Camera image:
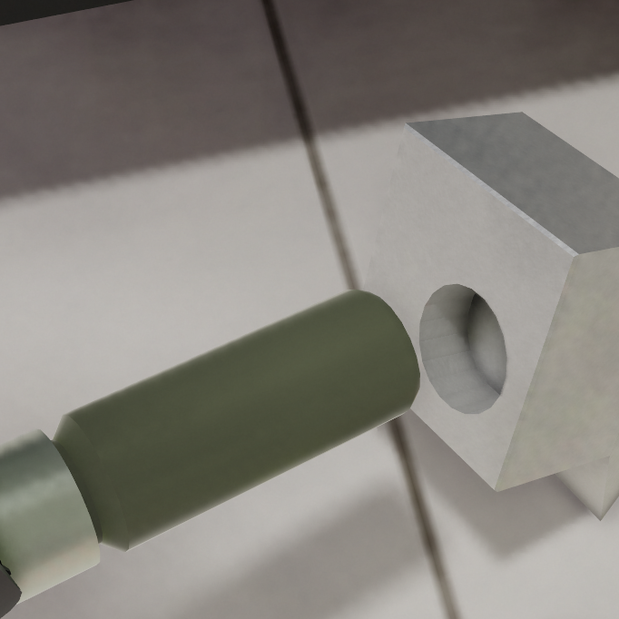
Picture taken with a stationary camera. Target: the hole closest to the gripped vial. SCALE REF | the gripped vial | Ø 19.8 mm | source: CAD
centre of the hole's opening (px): (461, 349)
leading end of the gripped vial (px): (385, 347)
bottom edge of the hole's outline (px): (476, 414)
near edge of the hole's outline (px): (504, 340)
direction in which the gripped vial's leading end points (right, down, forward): [0.82, -0.37, 0.43]
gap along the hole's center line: 23.1 mm
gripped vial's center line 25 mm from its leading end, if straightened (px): (240, 379)
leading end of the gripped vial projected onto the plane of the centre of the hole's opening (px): (500, 321)

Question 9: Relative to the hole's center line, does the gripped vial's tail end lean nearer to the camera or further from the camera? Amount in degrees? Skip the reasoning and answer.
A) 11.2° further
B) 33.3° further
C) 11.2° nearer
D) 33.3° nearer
A

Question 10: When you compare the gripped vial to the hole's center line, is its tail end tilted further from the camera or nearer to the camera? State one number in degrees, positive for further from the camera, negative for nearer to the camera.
11.2

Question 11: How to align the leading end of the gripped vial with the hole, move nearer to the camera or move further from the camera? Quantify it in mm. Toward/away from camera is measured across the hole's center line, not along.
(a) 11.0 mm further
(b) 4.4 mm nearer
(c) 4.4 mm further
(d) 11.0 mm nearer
a

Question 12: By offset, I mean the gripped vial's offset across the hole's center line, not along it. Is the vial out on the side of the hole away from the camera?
No

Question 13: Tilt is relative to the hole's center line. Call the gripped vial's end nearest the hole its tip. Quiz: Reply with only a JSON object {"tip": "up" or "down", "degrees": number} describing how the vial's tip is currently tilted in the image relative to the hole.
{"tip": "up", "degrees": 11.3}
